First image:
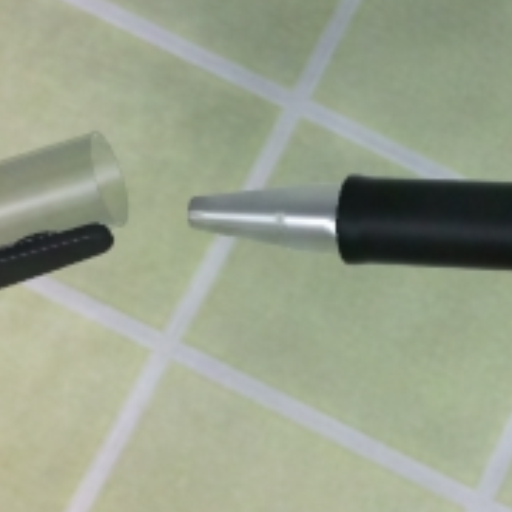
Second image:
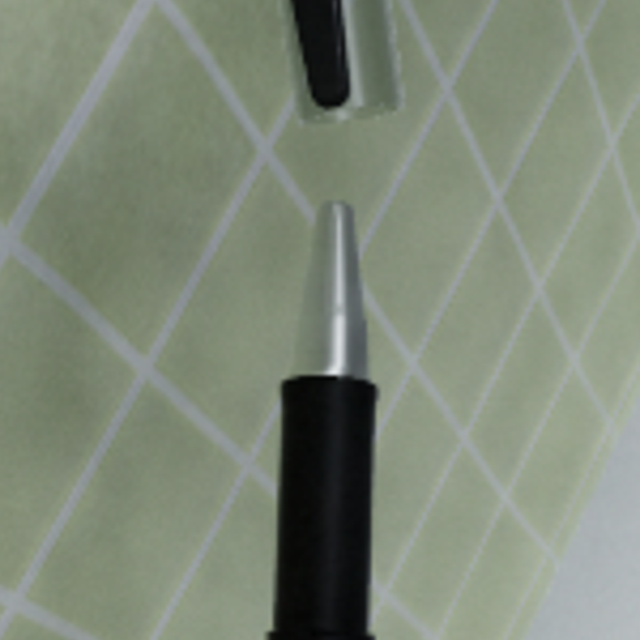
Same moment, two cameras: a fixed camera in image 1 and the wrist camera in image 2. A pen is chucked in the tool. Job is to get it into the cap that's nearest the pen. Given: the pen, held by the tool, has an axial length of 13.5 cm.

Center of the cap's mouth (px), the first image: (109, 178)
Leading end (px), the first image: (191, 212)
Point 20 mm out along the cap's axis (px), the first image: (304, 120)
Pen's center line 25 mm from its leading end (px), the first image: (448, 224)
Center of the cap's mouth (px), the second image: (350, 115)
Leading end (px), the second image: (335, 205)
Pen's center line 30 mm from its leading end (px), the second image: (323, 554)
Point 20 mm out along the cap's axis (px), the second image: (383, 342)
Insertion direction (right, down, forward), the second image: [-0.14, -0.95, -0.27]
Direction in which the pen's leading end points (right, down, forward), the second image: [0.03, -1.00, 0.01]
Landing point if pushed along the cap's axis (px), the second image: (321, 112)
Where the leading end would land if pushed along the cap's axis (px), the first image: (117, 234)

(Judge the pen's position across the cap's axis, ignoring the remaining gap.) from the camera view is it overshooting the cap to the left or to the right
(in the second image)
to the left

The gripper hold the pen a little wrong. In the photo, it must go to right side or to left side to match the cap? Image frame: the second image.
Right side

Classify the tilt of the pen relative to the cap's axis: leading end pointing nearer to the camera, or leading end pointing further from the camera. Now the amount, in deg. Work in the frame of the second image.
Further, 16°

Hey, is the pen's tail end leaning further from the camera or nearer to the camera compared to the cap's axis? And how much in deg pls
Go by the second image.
Nearer, 16°

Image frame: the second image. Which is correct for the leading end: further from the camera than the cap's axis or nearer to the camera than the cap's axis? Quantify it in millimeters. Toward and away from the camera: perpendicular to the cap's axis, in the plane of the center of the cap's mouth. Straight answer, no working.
Nearer, 6 mm

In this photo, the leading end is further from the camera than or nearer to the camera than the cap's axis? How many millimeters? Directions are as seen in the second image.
Nearer, 6 mm

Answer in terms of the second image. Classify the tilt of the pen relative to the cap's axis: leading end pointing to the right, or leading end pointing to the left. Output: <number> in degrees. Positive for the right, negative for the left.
10

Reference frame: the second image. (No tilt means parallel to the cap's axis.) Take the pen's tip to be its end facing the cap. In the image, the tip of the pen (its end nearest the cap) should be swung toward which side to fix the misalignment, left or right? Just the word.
left
